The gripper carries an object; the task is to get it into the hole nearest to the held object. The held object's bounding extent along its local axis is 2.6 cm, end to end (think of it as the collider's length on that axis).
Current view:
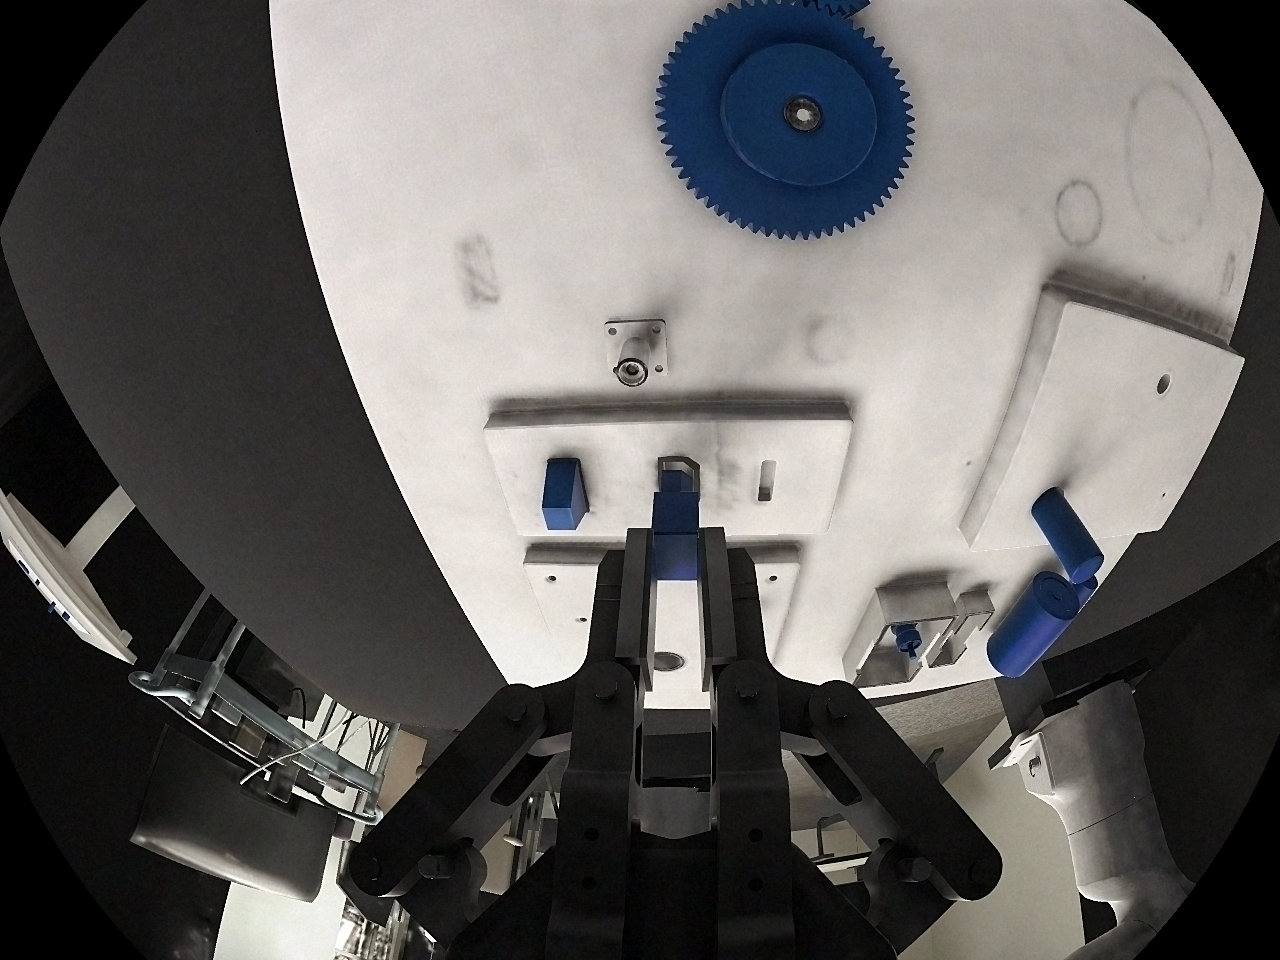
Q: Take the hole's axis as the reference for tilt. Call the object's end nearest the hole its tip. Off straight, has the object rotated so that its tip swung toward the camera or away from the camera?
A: Toward the camera
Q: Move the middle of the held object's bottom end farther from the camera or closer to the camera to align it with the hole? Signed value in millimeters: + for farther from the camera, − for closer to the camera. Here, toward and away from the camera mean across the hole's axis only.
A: 5.4
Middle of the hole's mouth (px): (679, 484)
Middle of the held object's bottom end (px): (678, 491)
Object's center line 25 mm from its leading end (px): (676, 557)
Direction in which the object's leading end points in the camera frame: [0.08, -0.68, 0.73]
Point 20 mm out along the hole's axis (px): (678, 527)
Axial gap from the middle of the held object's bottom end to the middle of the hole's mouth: 9.9 mm
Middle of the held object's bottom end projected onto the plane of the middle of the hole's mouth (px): (678, 471)
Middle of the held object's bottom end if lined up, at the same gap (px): (678, 504)
